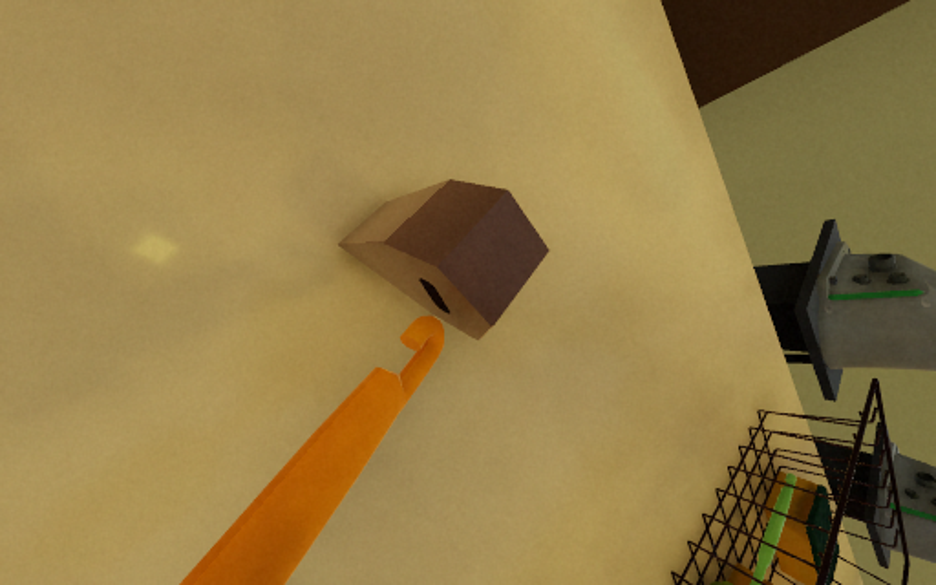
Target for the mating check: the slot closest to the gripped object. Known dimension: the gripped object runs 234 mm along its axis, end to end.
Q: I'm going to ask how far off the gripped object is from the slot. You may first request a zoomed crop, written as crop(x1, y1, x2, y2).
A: crop(200, 170, 540, 510)
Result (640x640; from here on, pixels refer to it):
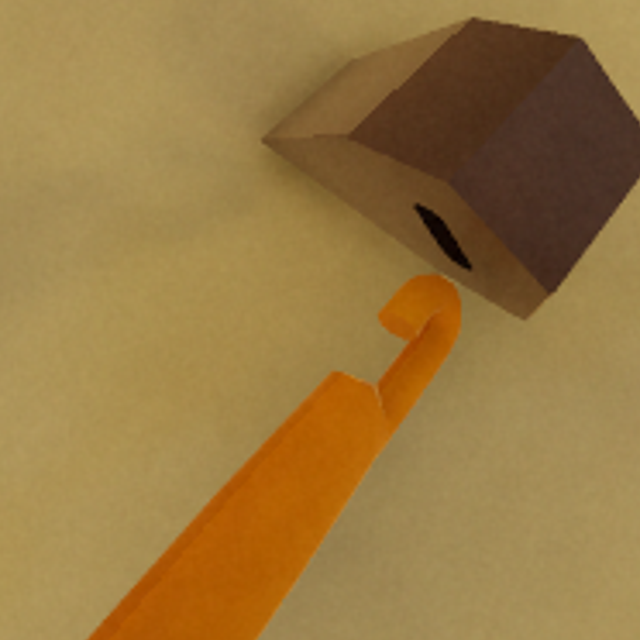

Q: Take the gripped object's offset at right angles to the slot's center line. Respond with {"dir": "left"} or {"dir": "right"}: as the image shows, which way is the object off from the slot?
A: {"dir": "right"}

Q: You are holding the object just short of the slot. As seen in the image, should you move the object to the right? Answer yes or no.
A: No

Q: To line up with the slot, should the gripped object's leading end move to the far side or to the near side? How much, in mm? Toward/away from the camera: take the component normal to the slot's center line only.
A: 3 mm to the near side

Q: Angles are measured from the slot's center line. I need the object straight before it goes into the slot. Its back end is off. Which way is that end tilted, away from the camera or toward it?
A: Toward the camera.

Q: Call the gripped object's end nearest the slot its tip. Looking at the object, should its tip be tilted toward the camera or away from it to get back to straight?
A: toward

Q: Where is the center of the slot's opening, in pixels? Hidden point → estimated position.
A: (444, 238)

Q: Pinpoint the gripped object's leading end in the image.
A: (451, 290)

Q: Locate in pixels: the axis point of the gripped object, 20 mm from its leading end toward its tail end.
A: (380, 381)

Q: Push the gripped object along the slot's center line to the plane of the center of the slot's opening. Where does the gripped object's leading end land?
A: (470, 267)

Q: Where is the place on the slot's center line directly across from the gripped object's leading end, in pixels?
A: (423, 262)
